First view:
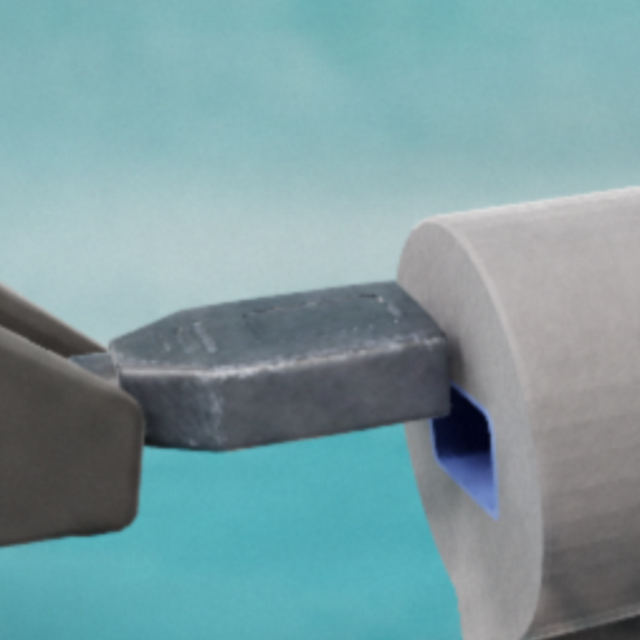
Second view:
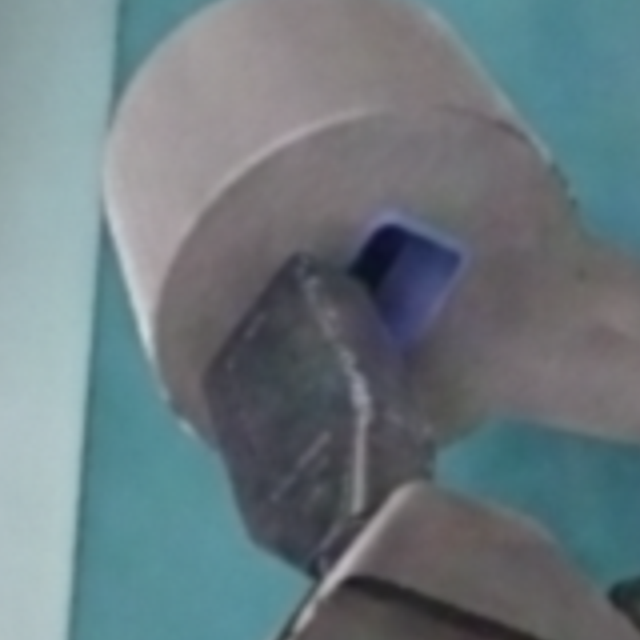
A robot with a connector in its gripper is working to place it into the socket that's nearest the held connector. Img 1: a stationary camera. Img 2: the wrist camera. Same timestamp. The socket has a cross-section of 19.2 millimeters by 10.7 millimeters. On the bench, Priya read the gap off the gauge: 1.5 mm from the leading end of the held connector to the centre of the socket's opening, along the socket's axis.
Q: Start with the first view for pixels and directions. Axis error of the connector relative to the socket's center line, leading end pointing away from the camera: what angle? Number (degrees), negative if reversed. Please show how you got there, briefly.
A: If it were straight, the connector would be seen about 74° from end-on
It's seen about 73° from end-on
Its rear end leans 74 - 73 = 1° closer to the camera, so its leading end points farther from the camera
Final answer: 1

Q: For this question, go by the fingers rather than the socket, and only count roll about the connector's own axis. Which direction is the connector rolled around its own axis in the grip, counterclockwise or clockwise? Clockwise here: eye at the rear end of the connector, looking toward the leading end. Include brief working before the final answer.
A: Across its leading end, its midline runs from (423, 302) to (426, 387)
Square in the fingers, that would run from (420, 299) to (429, 389)
So it's rolled about 11° clockwise
Final answer: Clockwise

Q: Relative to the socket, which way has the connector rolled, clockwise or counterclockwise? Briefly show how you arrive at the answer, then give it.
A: Across its leading end, its midline runs from (423, 302) to (426, 387)
Matched to the socket, that would run from (421, 300) to (428, 388)
So it's rolled about 7° clockwise
Final answer: Clockwise

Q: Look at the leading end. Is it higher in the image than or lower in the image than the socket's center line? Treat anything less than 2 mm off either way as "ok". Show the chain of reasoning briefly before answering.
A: Leading end at (425, 345), socket at (460, 438)
Gap along the axis ≈ 1.5 mm
Pushed straight in, it lands at (439, 342)
Its miss has a component of 97.8 px up in the image
Scale that way ≈ 9.81 px/mm
Offset = 97.8 / 9.81 = 10.0 mm
Final answer: Higher

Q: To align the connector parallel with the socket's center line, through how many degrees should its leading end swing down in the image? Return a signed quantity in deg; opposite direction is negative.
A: -1

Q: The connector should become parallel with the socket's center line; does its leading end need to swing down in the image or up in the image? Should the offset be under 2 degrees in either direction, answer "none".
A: none
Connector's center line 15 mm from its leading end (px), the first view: (280, 367)
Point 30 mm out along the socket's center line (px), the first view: (167, 497)
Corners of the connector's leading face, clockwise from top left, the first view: (396, 274), (452, 332), (455, 420), (400, 356)
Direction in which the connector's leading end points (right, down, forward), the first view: [0.92, -0.21, 0.33]
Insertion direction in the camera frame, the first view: [0.92, -0.23, 0.32]
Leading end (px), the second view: (280, 331)
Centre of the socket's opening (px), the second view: (375, 314)
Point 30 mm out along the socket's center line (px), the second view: (481, 525)
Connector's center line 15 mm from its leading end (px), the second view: (319, 430)
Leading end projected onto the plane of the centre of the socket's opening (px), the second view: (276, 321)
